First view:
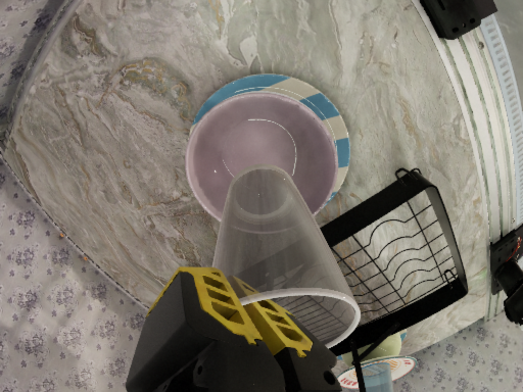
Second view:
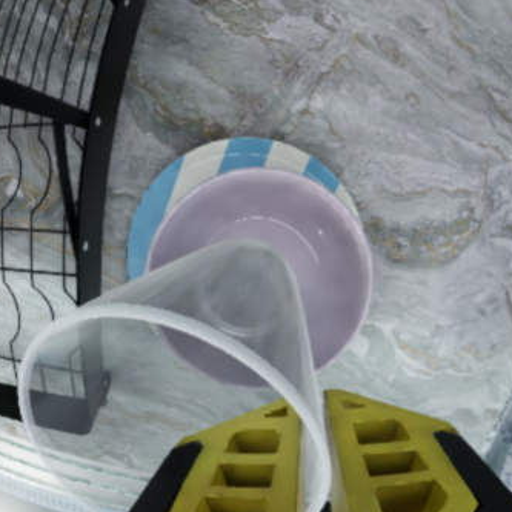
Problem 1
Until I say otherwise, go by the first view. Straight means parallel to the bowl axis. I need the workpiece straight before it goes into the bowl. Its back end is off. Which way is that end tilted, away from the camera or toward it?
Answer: Away from the camera.

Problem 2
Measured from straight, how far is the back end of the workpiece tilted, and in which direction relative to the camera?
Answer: 3°, away from the camera

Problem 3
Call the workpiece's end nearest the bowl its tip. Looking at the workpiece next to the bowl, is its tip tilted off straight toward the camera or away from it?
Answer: Its tip is tilted off toward the camera.

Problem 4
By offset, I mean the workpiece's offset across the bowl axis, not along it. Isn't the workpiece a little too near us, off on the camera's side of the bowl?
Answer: No

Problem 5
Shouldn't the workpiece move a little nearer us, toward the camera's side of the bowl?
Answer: Yes

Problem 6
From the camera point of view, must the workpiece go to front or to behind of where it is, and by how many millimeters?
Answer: To front, 9.9 mm

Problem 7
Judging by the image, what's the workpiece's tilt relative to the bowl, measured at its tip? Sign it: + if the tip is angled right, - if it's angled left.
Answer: -9°

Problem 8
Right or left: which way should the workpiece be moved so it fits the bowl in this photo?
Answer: left

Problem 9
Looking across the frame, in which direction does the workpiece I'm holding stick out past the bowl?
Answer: To the right.

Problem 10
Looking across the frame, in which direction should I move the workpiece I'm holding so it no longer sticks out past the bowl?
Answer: To the left.
